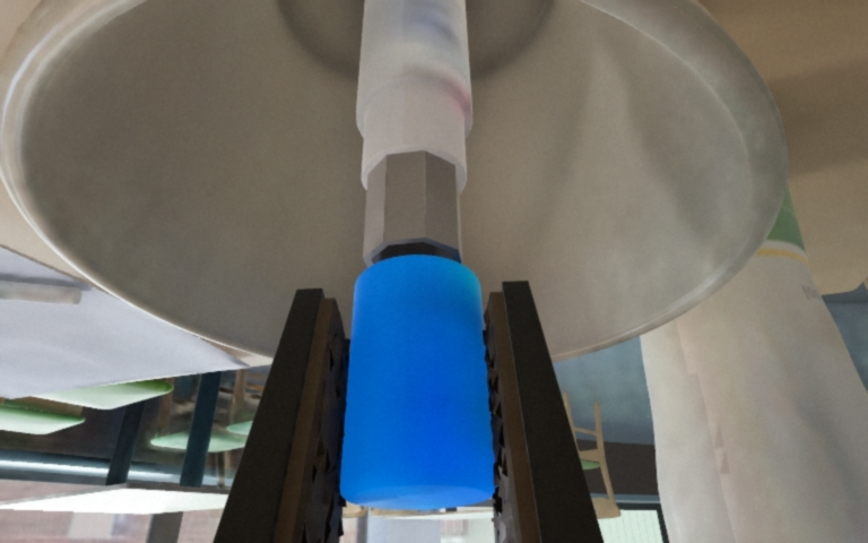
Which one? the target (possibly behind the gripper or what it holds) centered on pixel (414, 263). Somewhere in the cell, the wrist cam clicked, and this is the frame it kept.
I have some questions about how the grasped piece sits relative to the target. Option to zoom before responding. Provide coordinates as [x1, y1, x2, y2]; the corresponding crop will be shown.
[240, 93, 690, 543]
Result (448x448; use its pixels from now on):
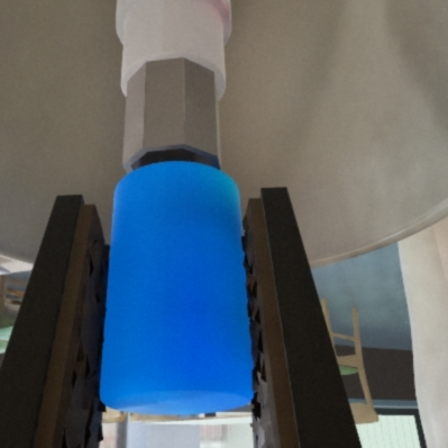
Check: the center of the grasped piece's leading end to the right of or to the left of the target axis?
Right
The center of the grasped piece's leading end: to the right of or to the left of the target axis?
Right
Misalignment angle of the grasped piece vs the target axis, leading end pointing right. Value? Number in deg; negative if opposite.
0
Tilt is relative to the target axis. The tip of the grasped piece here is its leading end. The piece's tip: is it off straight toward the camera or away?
Away, by 5°.
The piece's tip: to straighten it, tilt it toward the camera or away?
Toward, by 5°.
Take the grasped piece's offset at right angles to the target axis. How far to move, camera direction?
4.9 mm toward the camera.
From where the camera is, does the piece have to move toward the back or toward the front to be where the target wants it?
front
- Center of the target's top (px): x=173, y=170
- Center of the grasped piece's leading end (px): x=176, y=196
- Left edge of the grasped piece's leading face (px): x=114, y=196
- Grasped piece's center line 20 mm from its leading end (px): x=177, y=295
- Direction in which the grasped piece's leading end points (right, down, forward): [-0.02, -0.84, 0.55]
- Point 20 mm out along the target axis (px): x=173, y=274
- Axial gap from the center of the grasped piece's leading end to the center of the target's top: 3.0 mm
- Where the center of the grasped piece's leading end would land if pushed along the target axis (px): x=176, y=182
